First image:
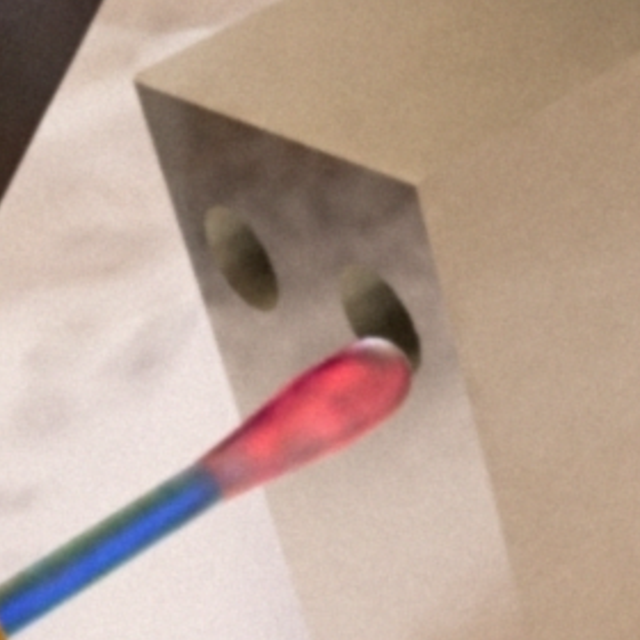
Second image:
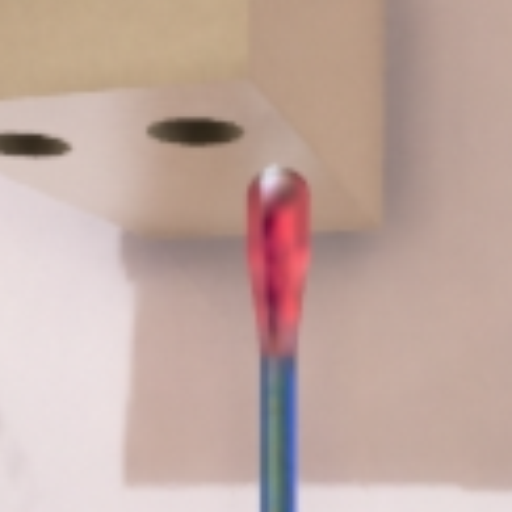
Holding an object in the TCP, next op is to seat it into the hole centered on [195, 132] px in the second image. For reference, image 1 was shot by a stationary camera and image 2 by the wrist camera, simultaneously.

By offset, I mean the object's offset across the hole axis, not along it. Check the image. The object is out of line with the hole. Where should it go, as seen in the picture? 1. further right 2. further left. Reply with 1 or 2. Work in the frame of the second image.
2

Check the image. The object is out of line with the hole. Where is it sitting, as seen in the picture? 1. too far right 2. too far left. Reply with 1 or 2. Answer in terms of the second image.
1

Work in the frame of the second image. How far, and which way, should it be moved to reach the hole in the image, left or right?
7.9 mm left

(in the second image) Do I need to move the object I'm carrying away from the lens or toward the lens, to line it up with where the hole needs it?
I need to move it away from the lens.

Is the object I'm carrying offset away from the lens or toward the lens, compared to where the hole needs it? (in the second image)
It's offset toward the lens.

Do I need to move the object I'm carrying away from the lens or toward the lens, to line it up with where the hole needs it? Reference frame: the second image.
I need to move it away from the lens.
